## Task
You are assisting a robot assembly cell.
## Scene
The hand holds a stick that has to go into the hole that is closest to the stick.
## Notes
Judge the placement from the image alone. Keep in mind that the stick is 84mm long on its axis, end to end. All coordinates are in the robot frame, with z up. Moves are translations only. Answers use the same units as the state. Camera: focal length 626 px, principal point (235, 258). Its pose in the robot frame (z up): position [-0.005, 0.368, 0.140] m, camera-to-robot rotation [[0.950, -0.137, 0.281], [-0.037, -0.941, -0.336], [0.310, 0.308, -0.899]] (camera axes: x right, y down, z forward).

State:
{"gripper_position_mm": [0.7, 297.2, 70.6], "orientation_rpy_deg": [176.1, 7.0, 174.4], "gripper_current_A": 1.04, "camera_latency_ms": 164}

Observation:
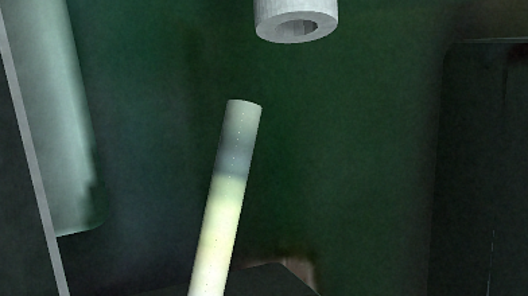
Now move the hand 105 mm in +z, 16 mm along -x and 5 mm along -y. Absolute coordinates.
[-15.3, 292.2, 175.6]

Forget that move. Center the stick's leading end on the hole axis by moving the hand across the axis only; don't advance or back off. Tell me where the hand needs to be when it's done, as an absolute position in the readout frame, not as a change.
[6.6, 298.5, 75.8]
